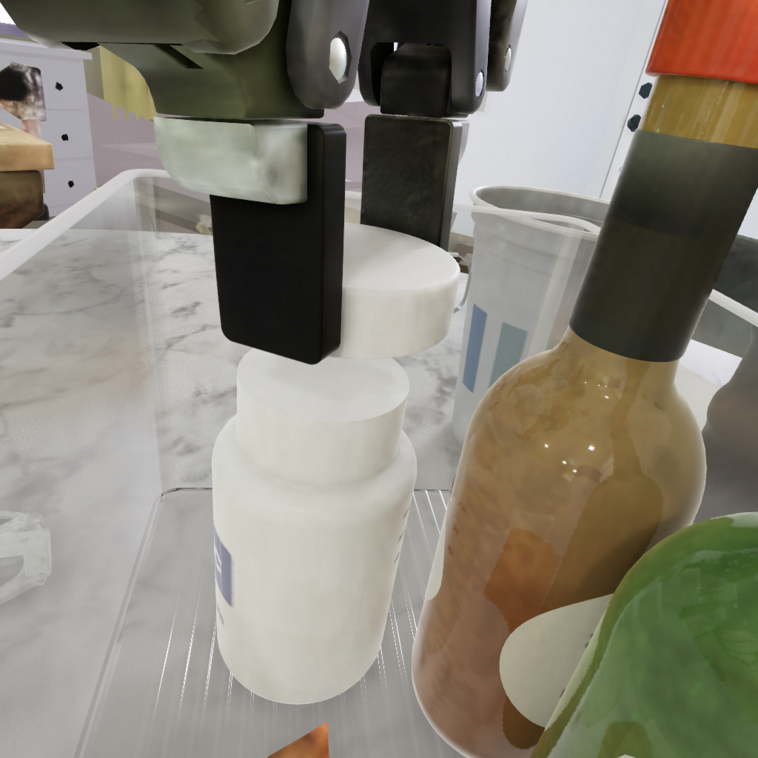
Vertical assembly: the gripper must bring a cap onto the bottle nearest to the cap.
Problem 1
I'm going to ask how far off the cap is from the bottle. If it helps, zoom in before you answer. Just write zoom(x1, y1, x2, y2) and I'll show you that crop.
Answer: zoom(180, 210, 510, 540)
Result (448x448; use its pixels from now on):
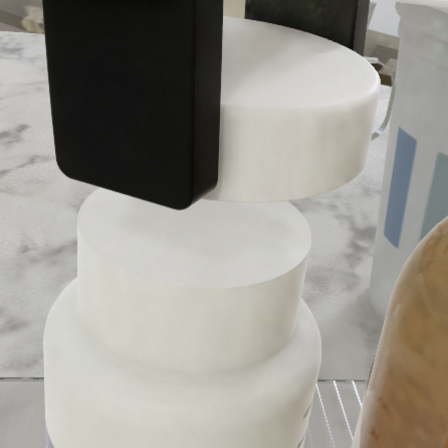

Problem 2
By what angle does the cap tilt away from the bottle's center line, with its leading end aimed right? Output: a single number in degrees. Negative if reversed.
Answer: 0

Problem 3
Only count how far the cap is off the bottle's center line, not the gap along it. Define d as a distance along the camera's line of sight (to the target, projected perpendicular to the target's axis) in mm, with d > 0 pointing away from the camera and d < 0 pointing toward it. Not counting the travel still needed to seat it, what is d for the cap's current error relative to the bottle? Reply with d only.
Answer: -1.6
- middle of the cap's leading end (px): x=223, y=135
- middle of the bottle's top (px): x=197, y=220
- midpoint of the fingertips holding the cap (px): x=228, y=142
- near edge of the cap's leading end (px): x=218, y=203
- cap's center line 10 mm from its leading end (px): x=229, y=76
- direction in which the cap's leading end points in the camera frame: [-0.13, 0.86, 0.49]
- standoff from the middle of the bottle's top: 17.0 mm
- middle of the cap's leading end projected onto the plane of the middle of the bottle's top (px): x=213, y=227
